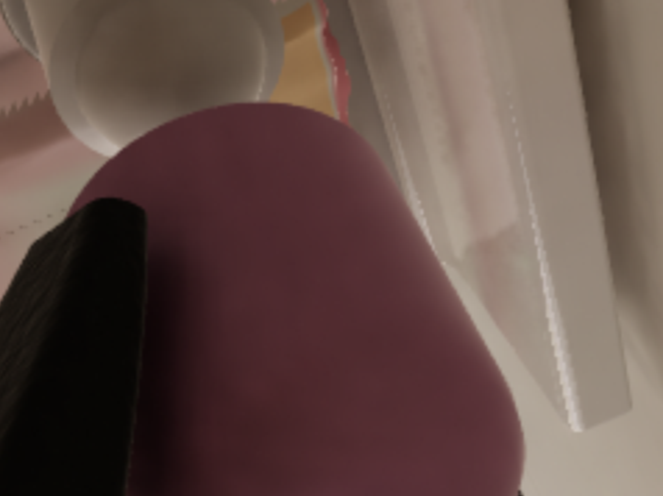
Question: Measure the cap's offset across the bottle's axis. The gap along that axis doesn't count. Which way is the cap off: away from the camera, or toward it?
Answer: toward
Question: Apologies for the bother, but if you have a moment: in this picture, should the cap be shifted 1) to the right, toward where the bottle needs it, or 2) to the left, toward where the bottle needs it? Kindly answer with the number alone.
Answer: 1
